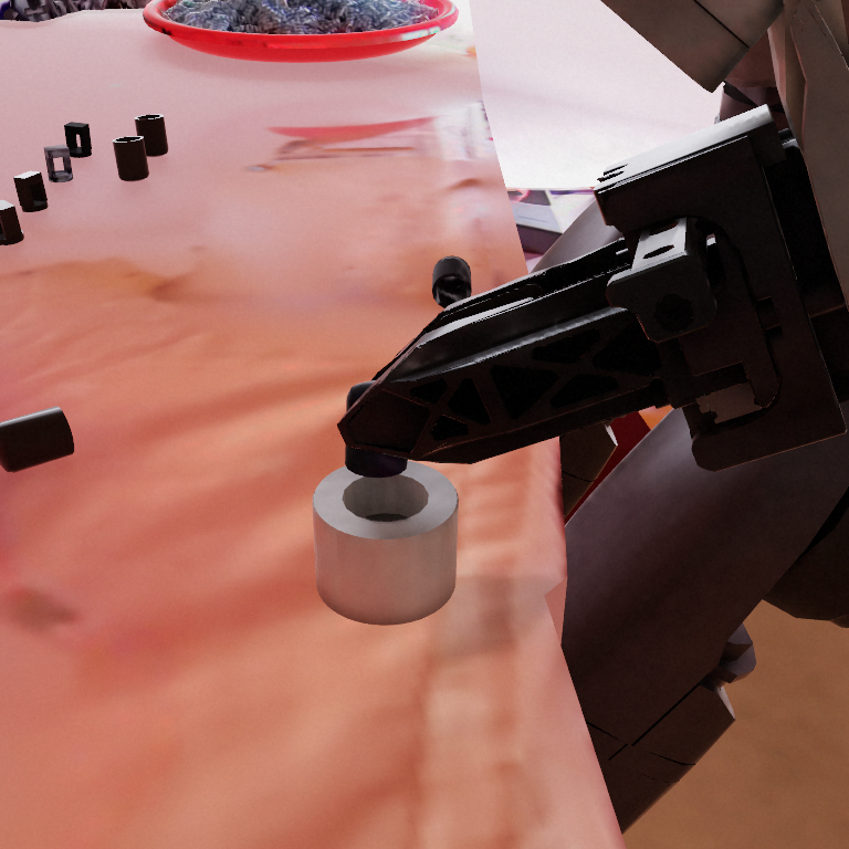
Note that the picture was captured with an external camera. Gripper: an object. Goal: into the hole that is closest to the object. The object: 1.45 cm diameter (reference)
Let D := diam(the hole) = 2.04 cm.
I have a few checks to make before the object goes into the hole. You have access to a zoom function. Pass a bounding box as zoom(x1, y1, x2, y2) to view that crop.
zoom(270, 390, 480, 600)
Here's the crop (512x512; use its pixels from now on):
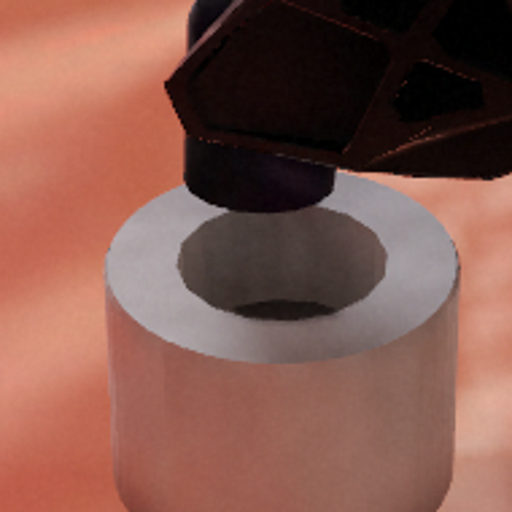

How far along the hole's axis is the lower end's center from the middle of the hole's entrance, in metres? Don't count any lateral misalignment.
0.0081 m

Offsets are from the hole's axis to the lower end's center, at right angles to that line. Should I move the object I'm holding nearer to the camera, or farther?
I should move it nearer.

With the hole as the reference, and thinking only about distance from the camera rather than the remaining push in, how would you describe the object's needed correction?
Closer to the camera

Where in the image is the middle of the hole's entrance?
(282, 259)

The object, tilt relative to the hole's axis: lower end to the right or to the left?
Left

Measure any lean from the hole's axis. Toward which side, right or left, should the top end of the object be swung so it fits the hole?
left

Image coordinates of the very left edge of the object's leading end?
(183, 178)

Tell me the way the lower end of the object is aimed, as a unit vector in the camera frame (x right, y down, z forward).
[-0.05, 0.92, 0.40]

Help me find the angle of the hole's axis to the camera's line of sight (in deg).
56°

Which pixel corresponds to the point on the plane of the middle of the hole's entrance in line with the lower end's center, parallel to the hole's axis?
(260, 249)

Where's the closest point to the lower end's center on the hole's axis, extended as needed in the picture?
(281, 189)

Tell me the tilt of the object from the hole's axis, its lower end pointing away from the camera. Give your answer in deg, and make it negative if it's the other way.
-7

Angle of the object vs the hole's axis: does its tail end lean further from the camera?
Yes

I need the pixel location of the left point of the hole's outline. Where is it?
(175, 261)

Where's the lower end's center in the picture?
(259, 180)
